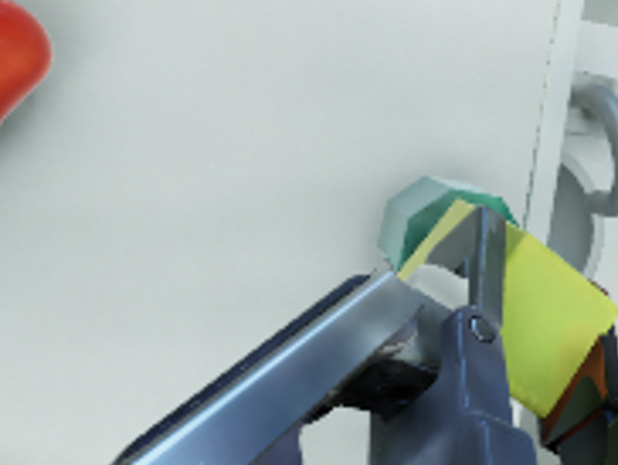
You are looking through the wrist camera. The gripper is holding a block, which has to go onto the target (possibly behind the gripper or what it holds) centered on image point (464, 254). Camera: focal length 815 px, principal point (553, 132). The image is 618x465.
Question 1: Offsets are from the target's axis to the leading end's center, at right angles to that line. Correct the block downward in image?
No
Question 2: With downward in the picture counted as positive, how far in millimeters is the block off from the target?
+2.6 mm
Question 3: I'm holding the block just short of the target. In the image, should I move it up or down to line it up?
up
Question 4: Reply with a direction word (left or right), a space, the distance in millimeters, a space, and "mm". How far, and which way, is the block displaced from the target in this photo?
left 2.7 mm
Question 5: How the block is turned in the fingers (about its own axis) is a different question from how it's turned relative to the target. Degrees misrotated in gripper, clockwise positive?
+5°
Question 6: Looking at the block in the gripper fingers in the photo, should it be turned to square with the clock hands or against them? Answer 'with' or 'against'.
against
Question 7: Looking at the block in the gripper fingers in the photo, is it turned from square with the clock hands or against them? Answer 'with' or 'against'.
with
